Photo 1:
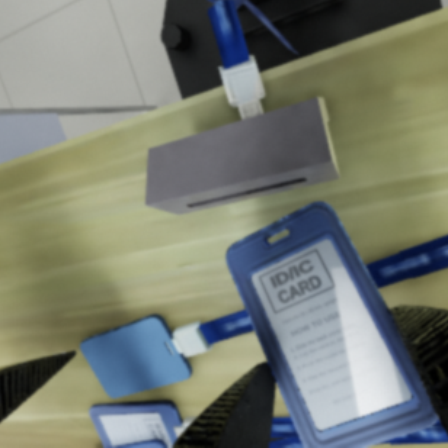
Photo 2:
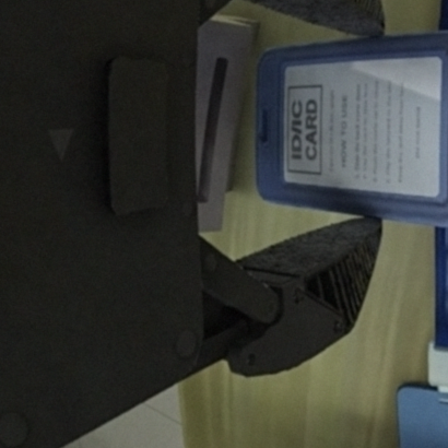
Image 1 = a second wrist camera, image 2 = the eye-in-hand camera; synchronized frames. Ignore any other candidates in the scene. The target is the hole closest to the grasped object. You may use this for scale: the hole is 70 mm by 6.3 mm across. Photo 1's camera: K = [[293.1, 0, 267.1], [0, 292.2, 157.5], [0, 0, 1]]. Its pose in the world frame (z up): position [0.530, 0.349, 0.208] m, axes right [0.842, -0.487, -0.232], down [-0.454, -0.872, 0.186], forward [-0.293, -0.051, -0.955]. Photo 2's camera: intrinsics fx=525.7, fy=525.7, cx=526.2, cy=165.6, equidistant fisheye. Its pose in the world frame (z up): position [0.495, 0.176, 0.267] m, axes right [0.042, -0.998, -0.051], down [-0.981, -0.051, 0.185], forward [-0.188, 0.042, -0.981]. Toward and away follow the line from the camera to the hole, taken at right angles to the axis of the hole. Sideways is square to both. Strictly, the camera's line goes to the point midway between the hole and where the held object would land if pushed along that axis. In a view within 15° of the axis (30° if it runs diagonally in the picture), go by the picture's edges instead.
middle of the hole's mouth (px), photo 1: (243, 193)
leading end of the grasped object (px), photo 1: (272, 223)
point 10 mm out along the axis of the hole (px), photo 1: (245, 211)
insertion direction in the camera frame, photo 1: [-0.12, -0.91, 0.41]
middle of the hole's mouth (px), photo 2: (210, 132)
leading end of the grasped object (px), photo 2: (257, 125)
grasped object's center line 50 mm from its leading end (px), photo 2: (338, 126)
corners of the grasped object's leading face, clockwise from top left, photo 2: (255, 58), (263, 59), (262, 190), (254, 192)
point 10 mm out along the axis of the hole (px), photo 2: (218, 138)
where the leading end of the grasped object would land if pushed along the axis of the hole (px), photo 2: (244, 116)
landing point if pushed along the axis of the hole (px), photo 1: (268, 197)

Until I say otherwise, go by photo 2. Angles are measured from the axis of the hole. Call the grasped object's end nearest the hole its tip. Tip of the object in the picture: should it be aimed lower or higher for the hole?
higher

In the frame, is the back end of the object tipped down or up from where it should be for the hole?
up

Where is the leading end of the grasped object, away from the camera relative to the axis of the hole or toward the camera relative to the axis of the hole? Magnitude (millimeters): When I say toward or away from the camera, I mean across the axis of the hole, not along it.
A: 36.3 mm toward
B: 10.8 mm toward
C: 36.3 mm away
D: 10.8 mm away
D

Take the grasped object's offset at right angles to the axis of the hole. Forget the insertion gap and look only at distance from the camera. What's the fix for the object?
Move it toward the camera.

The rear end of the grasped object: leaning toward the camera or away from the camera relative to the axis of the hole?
away

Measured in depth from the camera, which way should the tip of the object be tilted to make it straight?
Away from the camera
